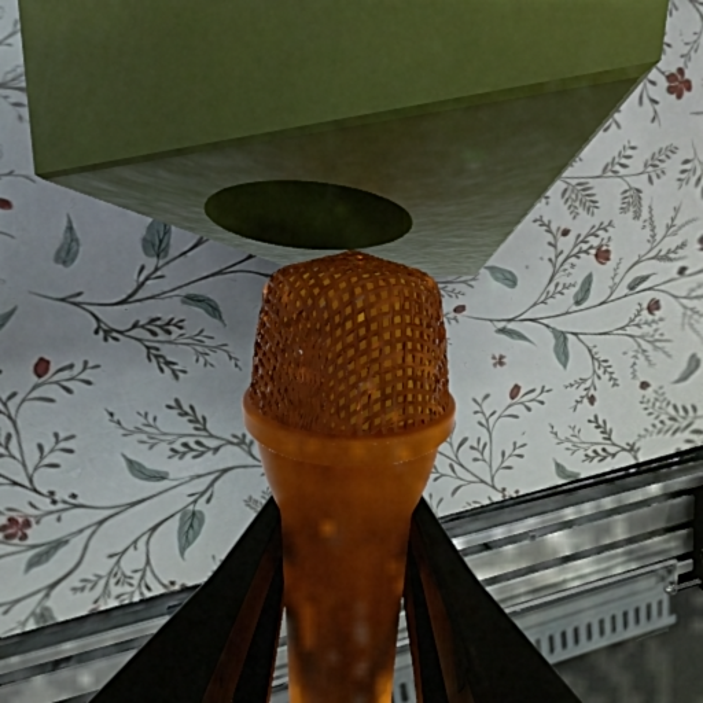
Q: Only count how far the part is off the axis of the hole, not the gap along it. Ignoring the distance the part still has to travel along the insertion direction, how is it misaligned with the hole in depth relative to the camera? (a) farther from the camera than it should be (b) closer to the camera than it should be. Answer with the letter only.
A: b
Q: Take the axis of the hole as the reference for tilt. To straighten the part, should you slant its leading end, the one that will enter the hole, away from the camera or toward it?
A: away
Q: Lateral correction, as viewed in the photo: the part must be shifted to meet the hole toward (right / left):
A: Left
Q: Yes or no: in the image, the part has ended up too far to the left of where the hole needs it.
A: No
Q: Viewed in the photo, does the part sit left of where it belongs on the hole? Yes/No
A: No
